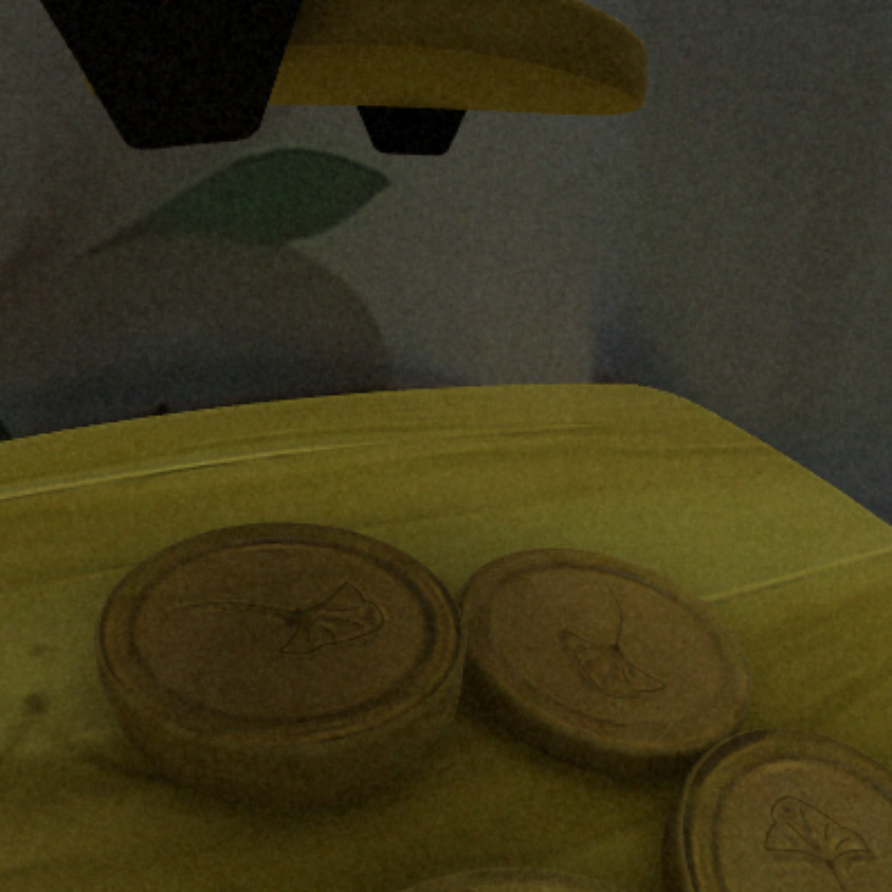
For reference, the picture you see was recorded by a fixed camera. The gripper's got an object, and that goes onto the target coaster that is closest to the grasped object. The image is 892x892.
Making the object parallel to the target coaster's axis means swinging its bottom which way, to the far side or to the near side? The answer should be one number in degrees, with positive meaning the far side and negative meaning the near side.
0

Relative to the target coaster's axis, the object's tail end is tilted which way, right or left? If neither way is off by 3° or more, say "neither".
neither

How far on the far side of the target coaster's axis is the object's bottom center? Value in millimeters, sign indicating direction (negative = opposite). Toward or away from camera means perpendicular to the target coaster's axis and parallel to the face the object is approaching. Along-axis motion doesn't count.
-7

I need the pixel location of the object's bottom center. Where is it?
[366, 85]

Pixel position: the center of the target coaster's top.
[280, 610]

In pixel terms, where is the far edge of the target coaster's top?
[289, 519]

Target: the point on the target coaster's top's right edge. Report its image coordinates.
[466, 617]

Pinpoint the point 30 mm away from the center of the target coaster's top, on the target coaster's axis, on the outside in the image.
[280, 481]

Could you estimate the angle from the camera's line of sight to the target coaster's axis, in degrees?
54°

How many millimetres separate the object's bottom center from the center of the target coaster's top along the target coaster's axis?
101 mm

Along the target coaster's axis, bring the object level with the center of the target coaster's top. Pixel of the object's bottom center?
[345, 634]
